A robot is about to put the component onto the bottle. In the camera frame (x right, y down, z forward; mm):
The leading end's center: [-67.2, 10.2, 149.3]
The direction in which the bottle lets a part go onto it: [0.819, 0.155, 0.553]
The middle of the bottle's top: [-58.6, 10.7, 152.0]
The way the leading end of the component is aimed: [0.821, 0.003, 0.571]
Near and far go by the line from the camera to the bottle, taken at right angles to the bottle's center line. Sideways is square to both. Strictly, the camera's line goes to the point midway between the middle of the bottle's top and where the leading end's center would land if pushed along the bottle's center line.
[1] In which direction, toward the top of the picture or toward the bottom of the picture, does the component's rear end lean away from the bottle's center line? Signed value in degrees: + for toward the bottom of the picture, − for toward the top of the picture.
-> 9
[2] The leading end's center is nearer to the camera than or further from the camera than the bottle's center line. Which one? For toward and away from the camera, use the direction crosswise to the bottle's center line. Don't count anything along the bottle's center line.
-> further
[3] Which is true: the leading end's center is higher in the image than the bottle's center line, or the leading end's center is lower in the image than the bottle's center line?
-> lower
